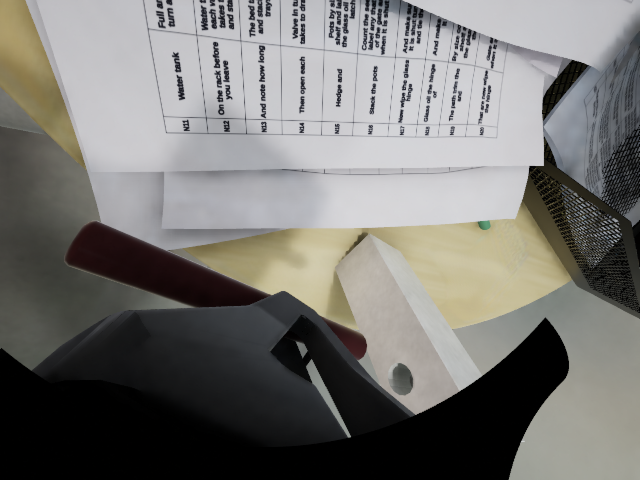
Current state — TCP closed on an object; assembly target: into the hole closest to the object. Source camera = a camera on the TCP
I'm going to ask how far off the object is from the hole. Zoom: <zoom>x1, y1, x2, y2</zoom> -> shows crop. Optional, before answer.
<zoom>310, 280, 470, 440</zoom>
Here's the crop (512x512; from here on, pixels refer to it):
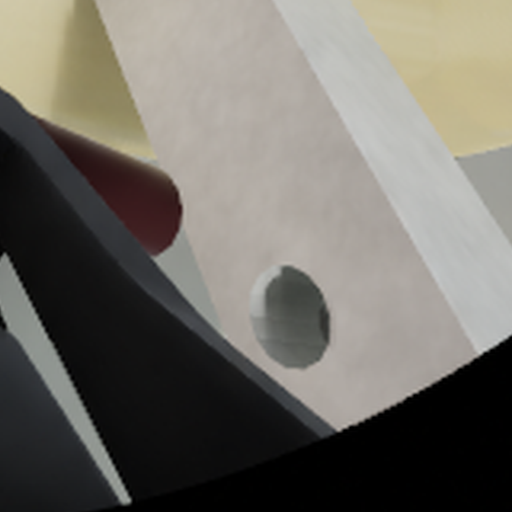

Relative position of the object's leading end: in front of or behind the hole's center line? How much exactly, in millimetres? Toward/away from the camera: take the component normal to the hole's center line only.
3.1 mm in front

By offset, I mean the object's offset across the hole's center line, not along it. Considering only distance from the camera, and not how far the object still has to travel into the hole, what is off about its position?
It is too close to the camera
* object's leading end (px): (154, 213)
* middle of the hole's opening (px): (288, 315)
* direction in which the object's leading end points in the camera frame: [0.70, 0.44, 0.56]
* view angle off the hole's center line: 33.8°
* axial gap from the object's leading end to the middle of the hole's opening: 35.1 mm
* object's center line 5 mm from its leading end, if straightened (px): (127, 207)
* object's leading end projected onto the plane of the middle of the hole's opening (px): (311, 249)
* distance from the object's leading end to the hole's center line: 10.0 mm
